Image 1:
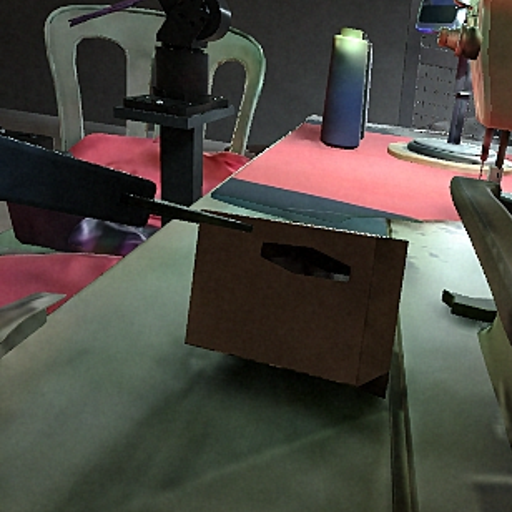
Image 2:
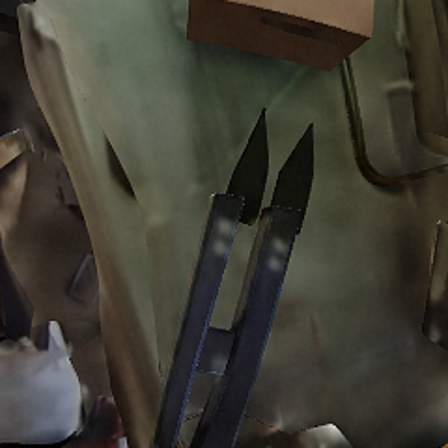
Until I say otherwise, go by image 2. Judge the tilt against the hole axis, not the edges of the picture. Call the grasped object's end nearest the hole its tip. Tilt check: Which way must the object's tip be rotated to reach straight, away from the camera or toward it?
The tip must be rotated 6° toward the camera.
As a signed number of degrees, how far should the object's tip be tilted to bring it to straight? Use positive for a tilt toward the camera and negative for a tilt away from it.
+6°
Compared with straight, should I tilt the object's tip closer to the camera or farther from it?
Closer to the camera.
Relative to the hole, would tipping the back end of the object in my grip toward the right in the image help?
Yes
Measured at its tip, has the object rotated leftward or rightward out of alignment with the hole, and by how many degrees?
Rightward, 3°
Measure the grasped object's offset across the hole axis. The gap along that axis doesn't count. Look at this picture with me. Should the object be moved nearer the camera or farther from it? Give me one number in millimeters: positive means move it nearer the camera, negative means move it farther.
-7.3 mm
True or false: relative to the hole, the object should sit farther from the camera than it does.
True
